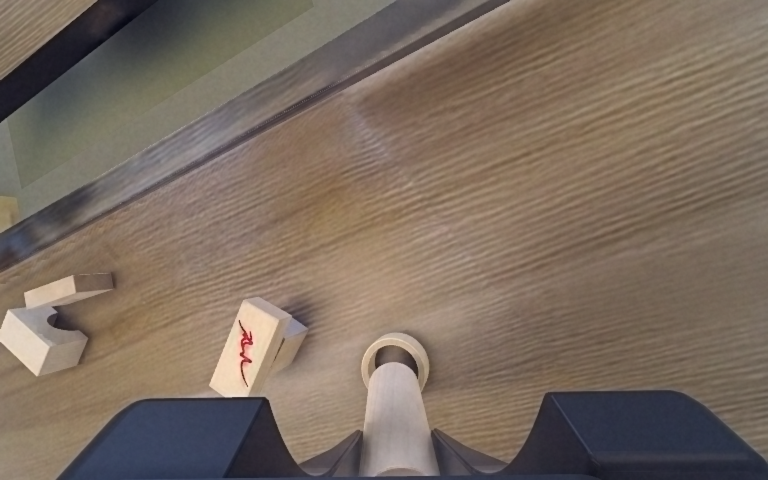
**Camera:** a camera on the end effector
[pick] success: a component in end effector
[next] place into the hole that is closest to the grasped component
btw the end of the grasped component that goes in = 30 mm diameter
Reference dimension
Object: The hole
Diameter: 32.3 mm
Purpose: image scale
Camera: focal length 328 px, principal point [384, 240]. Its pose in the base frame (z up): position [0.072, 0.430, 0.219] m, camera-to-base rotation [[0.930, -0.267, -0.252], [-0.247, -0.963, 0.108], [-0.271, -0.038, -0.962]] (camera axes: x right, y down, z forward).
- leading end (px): [393, 387]
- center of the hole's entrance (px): [392, 371]
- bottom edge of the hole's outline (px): [392, 399]
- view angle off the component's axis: 24°
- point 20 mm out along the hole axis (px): [383, 383]
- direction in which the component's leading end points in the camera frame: [0.00, 0.00, 1.00]
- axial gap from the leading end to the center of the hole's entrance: 9.4 mm
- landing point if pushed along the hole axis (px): [397, 381]
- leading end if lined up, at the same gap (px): [388, 377]
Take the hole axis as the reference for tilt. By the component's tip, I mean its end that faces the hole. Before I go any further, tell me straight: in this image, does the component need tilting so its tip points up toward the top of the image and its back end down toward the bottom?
No
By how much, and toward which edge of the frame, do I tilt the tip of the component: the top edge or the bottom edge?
2° toward the bottom edge
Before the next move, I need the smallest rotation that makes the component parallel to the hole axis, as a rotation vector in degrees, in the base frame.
[-6, -14, 0]
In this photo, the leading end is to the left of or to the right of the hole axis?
right
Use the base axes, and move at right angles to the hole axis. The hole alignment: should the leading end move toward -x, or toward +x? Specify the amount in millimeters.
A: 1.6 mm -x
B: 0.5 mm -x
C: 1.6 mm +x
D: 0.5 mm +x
A
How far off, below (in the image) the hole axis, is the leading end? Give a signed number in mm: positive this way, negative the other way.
5.6
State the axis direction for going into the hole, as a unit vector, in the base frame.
[0.00, 0.00, -1.00]
